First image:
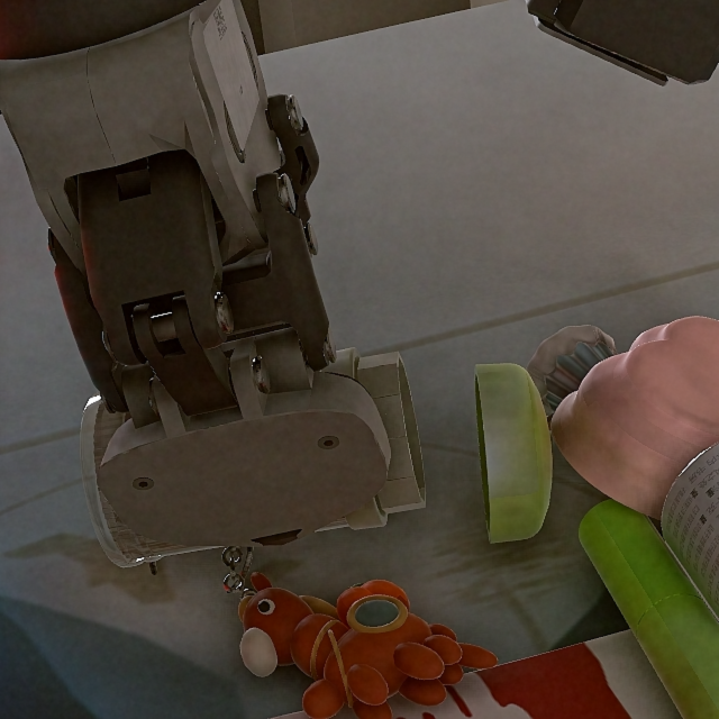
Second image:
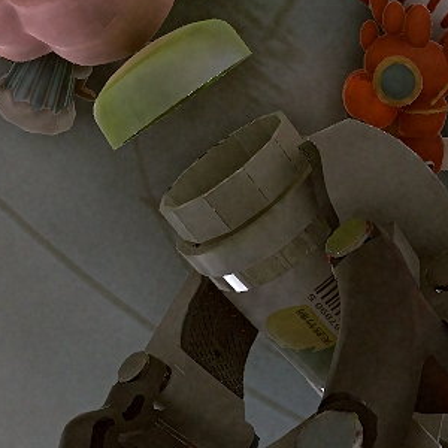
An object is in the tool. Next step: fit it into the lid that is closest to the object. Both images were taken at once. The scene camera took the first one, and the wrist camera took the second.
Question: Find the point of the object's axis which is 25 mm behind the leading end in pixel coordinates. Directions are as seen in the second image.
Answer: (282, 236)

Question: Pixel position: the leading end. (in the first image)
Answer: (411, 429)

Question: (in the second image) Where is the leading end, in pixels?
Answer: (221, 159)

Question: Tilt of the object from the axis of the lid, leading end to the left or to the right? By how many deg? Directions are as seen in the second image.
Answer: 2° left

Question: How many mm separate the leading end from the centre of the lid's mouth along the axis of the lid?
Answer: 16 mm

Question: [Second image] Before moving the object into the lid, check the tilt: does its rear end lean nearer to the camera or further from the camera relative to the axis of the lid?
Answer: further

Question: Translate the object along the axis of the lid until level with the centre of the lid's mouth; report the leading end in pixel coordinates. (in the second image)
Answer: (180, 101)

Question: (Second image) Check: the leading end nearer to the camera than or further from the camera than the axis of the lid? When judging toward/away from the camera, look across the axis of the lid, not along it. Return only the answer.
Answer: nearer

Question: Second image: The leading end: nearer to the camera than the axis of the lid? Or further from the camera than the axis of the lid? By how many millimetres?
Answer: 12 mm nearer

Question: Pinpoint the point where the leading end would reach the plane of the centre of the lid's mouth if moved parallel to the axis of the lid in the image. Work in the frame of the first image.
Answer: (481, 423)

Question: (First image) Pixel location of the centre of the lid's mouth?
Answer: (482, 453)

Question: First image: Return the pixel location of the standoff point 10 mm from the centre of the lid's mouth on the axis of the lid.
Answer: (441, 456)

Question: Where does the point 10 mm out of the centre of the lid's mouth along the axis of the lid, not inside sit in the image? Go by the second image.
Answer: (205, 133)

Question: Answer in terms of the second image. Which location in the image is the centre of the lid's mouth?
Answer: (182, 101)

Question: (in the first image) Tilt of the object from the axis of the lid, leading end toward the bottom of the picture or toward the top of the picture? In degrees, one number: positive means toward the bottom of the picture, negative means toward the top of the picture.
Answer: -5

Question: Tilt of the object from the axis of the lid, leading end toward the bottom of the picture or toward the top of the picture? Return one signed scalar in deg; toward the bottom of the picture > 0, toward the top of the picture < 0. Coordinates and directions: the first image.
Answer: -5
